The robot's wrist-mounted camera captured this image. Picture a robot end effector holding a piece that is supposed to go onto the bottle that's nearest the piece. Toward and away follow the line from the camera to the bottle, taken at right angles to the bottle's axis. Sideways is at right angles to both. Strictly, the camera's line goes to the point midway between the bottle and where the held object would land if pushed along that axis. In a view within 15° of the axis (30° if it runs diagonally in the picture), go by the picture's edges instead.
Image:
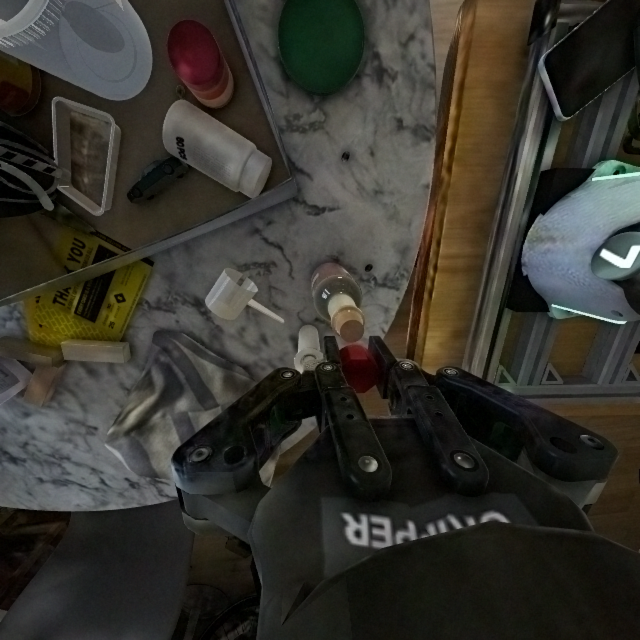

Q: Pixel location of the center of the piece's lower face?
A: (353, 361)
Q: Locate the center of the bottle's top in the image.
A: (352, 331)
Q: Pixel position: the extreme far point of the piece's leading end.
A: (359, 376)
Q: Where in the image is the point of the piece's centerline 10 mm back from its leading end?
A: (356, 371)
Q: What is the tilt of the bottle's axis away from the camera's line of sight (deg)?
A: 24.4
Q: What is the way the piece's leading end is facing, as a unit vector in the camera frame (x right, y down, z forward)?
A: [-0.06, -0.42, 0.91]
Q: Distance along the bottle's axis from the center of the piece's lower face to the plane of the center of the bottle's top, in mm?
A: 34.4 mm
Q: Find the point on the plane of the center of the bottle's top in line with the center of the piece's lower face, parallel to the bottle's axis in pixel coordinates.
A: (344, 338)
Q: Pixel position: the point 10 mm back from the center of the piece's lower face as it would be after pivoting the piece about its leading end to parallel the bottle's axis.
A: (356, 370)
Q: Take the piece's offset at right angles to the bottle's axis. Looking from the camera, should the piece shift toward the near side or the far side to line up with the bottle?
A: Near side
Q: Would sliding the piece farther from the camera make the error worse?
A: Yes
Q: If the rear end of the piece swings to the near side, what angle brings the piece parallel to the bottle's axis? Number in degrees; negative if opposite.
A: 4.7
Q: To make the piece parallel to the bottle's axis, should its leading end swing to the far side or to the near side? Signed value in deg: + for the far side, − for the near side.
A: 4.7
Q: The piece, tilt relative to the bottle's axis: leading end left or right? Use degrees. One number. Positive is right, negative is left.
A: 1.7
